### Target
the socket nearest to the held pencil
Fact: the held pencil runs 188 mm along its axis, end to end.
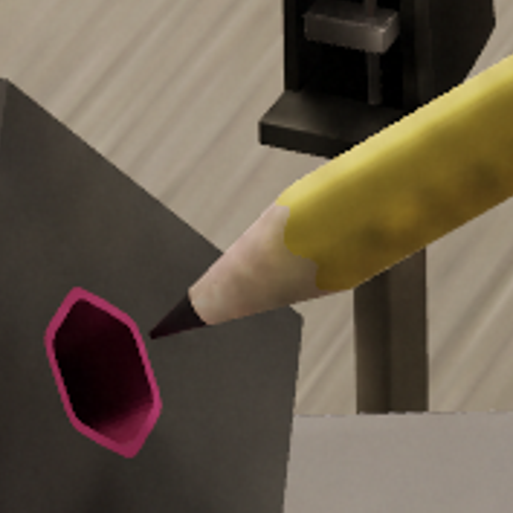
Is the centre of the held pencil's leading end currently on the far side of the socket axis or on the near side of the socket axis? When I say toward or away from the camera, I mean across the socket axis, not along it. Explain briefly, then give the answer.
Leading end at (151,335), socket at (103,372)
Gap along the axis ≈ 2.7 mm
Pushed straight in, it lands at (117,349)
Its miss has a component of 21.2 px to the far side
Scale that way ≈ 9.5 px/mm
Offset = 21.2 / 9.5 = 2.2 mm
Answer: Far side
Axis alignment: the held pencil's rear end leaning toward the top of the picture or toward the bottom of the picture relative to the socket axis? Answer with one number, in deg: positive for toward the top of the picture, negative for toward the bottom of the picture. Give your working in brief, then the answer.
Leading end at (151,335)
20 mm back along its center line: (418,180)
If it were straight, that would be at (410,231)
The difference has a component of 45.3 px toward the top of the picture
At about 17.08 px/mm, that's 45.3 / 17.08 = 2.7 mm
Its rear end leans asin(2.7 / 20) = 8° that way, so its leading end points toward the bottom of the picture
Answer: 8
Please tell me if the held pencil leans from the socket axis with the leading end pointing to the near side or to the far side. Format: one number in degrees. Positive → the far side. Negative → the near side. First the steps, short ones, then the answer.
Leading end at (151,335)
20 mm back along its center line: (418,180)
If it were straight, that would be at (410,231)
The difference has a component of 33.2 px to the far side
At about 8.93 px/mm, that's 33.2 / 8.93 = 3.7 mm
Its rear end leans asin(3.7 / 20) = 11° that way, so its leading end points to the near side
Answer: -11
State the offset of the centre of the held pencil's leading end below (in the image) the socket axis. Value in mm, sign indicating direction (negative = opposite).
-1.0
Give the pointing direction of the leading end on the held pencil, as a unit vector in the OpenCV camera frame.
[-0.80, 0.41, 0.43]
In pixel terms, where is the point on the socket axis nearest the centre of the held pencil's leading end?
(137,359)
